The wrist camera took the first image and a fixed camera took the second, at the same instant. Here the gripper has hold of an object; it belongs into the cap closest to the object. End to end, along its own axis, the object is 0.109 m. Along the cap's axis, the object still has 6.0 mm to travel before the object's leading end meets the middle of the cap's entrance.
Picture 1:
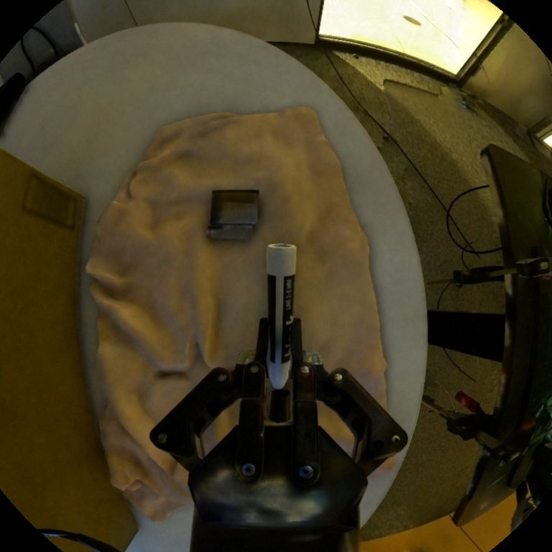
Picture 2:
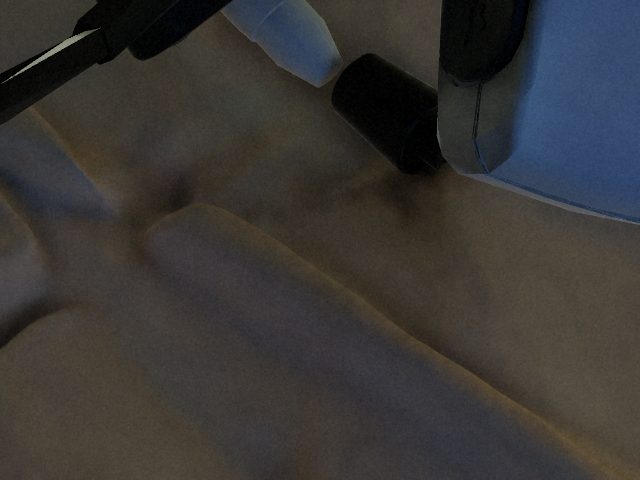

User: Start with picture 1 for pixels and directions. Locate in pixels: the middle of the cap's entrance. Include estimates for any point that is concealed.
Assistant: [281, 392]
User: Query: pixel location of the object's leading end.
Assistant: [278, 385]
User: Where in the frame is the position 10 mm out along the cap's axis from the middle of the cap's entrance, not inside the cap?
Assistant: [281, 381]
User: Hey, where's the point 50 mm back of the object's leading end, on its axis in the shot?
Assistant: [279, 331]
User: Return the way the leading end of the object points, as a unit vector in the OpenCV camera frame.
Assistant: [-0.01, 0.96, 0.27]
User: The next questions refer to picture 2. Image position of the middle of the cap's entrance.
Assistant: [356, 83]
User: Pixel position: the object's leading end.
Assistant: [330, 75]
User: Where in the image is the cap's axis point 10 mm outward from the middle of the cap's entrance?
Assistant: [325, 59]
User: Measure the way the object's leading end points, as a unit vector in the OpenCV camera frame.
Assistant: [0.67, 0.73, -0.13]
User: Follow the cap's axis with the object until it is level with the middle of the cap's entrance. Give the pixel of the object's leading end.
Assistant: [349, 89]
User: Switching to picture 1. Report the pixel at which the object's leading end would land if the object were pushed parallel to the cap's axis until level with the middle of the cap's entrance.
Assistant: [278, 392]
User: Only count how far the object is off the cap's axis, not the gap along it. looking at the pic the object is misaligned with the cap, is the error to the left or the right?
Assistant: to the left
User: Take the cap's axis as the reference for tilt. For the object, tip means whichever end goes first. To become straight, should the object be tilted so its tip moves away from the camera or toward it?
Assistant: It should be tilted so its tip moves toward the camera.
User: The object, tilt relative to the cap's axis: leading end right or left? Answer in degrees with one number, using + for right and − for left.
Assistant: 1
